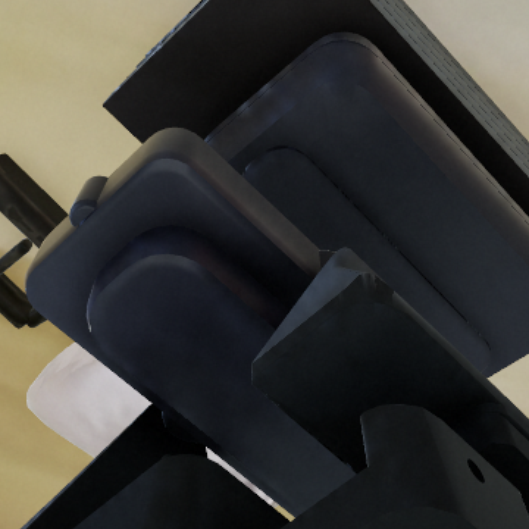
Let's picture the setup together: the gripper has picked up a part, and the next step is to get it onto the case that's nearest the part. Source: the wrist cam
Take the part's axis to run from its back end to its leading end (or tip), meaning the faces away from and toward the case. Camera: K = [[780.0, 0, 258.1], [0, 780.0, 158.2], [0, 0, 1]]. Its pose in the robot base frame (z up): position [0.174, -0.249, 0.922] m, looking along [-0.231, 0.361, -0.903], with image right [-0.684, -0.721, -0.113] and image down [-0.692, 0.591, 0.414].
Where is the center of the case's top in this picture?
[369, 277]
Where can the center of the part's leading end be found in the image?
[260, 329]
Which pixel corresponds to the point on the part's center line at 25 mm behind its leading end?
[259, 399]
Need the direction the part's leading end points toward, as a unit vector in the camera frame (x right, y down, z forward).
[0.01, -0.37, 0.93]
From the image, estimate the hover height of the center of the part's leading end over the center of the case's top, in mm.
44.9 mm
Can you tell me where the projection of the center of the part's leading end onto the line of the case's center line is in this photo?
[372, 381]
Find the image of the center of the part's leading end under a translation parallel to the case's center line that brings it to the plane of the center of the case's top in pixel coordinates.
[277, 233]
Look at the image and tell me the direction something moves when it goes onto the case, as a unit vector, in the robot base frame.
[0.00, 0.00, -1.00]
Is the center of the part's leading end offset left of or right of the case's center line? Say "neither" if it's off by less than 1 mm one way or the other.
Left
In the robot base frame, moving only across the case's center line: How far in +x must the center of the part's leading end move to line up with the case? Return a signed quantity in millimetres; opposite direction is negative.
-28.0
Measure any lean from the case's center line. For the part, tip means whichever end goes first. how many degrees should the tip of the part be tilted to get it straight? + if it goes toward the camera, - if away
+3°
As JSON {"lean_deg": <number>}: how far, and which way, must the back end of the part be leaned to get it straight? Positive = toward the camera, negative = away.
{"lean_deg": -3}
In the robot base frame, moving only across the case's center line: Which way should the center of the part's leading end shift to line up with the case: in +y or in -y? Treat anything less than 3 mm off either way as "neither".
-y
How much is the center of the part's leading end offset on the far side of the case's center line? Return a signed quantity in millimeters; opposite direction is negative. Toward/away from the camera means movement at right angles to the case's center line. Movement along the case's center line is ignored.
-12.3
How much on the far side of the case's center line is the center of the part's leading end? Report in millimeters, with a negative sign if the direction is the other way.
-12.3
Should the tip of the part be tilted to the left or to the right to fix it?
The tip should be tilted to the right.
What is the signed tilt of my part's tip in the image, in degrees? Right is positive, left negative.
-6°
